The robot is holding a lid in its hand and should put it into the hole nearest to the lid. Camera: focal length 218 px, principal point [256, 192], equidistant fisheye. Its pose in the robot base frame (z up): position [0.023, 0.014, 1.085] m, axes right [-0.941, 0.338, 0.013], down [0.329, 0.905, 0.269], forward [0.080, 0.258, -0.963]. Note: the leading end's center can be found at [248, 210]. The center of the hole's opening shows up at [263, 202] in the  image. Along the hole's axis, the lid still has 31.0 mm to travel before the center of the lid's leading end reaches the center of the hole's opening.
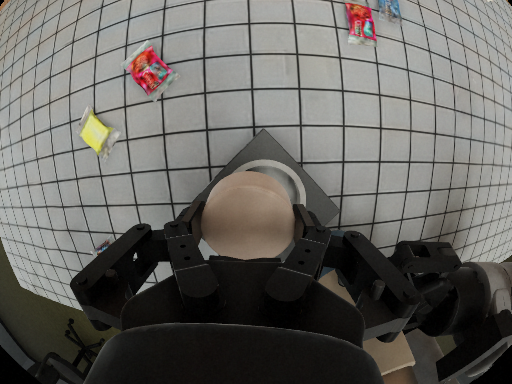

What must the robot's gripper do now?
Swing the lid's tail end 10.9° toward the viewer, pivoting on its leading end. Move the lid 13 mm to the right and 5 mm away from the viewer. Then guide it straight in.
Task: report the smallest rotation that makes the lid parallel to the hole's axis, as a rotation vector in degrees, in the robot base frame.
[10, -4, 0]
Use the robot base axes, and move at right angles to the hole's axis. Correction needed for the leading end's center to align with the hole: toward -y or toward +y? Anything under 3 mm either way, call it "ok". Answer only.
+y
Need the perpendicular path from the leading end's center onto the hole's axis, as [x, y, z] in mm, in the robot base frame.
[-10.7, 8.2, 0.0]
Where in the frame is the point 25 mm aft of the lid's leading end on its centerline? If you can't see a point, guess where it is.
[247, 230]
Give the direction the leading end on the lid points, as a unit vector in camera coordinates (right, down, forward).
[0.00, -0.45, 0.89]
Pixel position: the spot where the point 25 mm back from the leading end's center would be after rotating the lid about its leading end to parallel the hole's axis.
[248, 223]
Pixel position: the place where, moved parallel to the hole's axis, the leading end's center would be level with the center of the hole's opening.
[249, 198]
